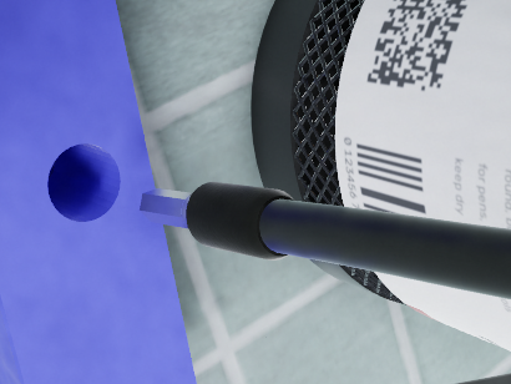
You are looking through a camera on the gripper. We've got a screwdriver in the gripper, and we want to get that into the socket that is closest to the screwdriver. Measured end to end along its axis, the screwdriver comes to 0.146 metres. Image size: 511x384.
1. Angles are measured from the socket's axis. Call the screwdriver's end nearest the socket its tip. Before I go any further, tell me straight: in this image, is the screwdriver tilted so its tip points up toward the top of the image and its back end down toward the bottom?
No
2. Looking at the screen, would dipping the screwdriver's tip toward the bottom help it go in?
No
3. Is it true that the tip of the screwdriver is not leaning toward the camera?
Yes
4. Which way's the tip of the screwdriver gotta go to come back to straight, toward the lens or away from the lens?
Toward
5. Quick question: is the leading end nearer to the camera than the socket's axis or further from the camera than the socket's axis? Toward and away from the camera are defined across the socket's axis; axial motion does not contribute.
further
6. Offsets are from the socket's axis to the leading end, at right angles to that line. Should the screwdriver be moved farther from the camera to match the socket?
No
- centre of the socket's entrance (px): [84, 183]
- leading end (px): [151, 204]
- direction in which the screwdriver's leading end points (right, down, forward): [-0.64, -0.05, 0.77]
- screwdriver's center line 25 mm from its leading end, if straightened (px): [257, 245]
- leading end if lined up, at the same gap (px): [117, 195]
